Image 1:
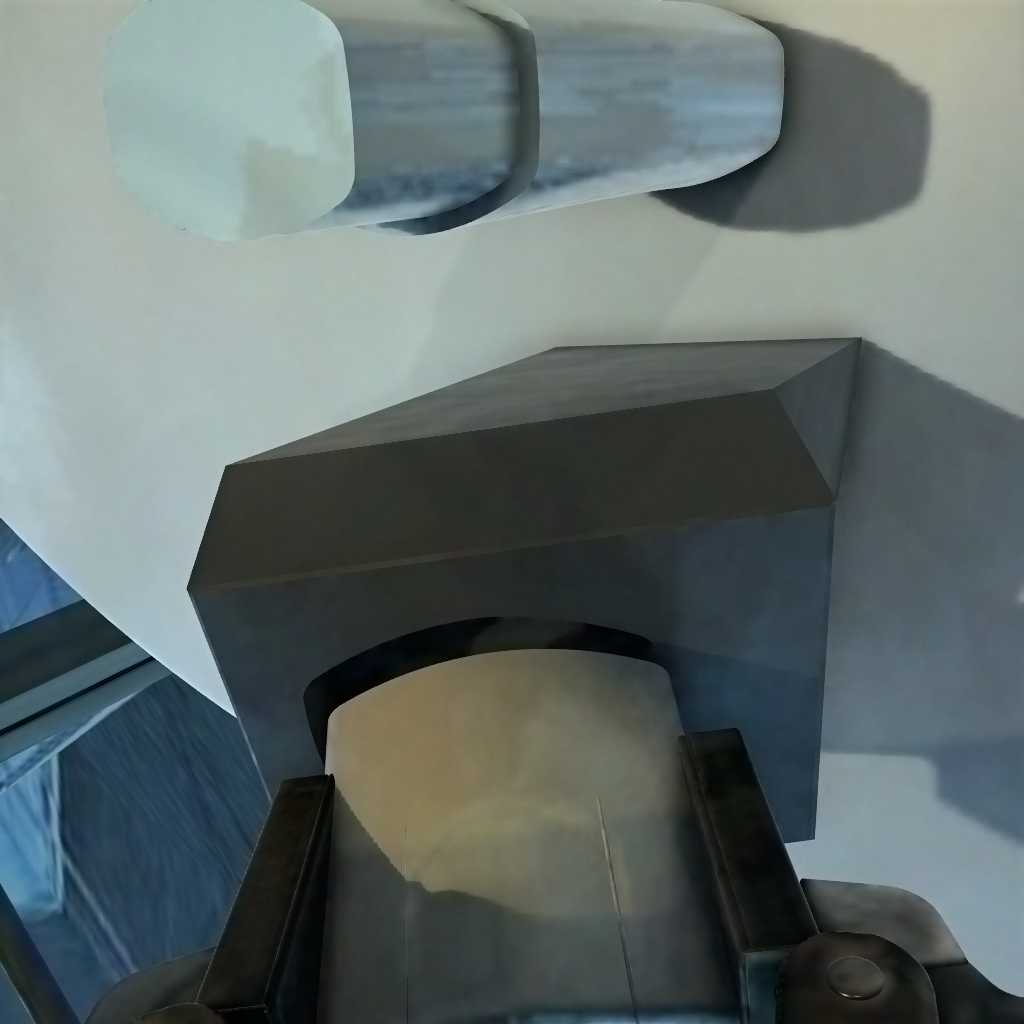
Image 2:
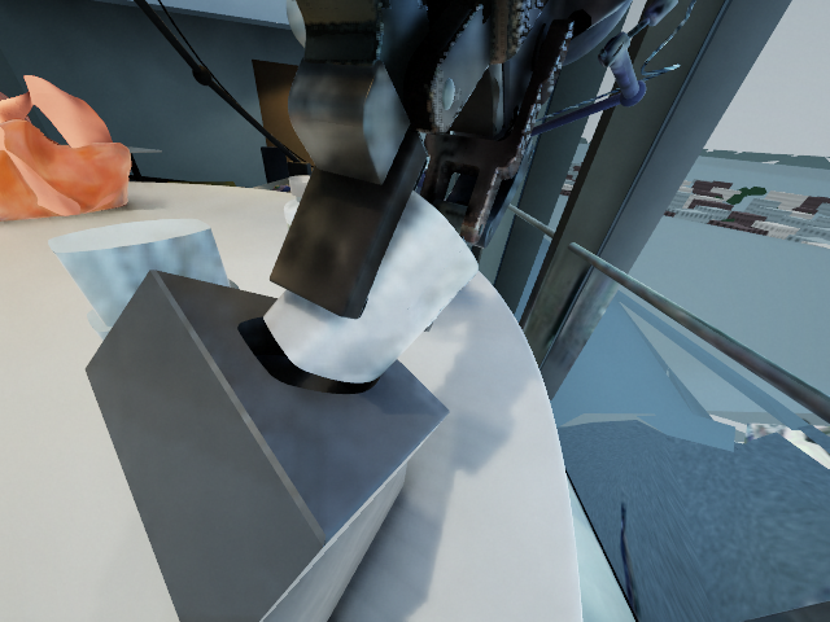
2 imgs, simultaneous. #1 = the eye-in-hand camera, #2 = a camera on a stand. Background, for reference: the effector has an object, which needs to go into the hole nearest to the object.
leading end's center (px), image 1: [504, 729]
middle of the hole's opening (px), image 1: [487, 713]
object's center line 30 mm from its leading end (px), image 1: [521, 943]
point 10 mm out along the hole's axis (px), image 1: [490, 770]
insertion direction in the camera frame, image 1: [-0.06, -0.56, 0.83]
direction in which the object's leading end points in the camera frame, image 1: [-0.07, -0.63, 0.78]
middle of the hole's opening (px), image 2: [326, 351]
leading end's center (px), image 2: [336, 344]
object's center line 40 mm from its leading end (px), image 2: [426, 244]
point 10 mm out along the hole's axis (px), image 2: [346, 325]
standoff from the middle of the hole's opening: 3 mm
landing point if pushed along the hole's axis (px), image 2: [331, 352]
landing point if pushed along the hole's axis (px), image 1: [502, 712]
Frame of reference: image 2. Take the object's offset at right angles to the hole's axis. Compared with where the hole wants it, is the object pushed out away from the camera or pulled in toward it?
Pushed out
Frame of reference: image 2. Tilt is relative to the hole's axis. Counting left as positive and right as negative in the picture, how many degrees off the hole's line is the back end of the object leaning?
-4°
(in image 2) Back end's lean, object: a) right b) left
a
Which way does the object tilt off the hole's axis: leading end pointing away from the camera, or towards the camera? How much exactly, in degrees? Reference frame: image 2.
away, 2°
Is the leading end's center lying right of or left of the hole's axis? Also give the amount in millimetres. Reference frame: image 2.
right, 1 mm
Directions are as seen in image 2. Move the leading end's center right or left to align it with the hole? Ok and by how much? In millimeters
left, 1 mm
